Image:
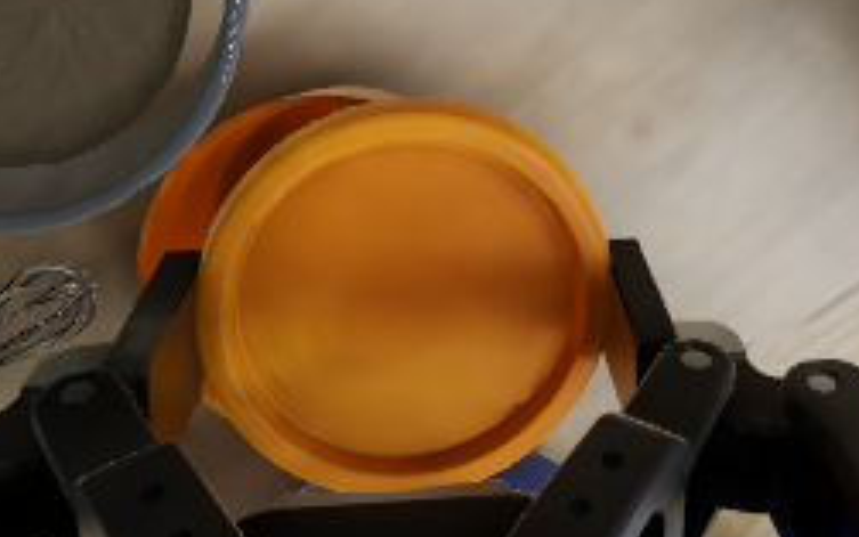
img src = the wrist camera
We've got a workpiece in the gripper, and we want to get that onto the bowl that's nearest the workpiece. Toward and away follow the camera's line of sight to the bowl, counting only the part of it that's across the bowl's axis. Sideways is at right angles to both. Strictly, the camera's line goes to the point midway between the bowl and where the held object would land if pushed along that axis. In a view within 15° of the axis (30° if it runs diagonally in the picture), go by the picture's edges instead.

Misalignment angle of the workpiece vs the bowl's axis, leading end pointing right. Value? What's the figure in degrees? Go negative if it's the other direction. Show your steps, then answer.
Leading end at (410, 294)
10 mm back along its center line: (409, 318)
If it were straight, that would be at (403, 319)
The difference has a component of 5.1 px right
At about 5.44 px/mm, that's 5.1 / 5.44 = 0.9 mm
Its back end leans asin(0.9 / 10) = 5° that way, so its leading end points left
=> -5

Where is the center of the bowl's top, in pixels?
(326, 273)

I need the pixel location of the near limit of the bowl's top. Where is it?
(395, 105)

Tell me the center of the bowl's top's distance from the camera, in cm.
20.8 cm

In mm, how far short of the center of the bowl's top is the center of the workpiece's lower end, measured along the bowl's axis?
9.9 mm

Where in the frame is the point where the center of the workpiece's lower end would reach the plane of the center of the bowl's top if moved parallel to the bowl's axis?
(417, 272)
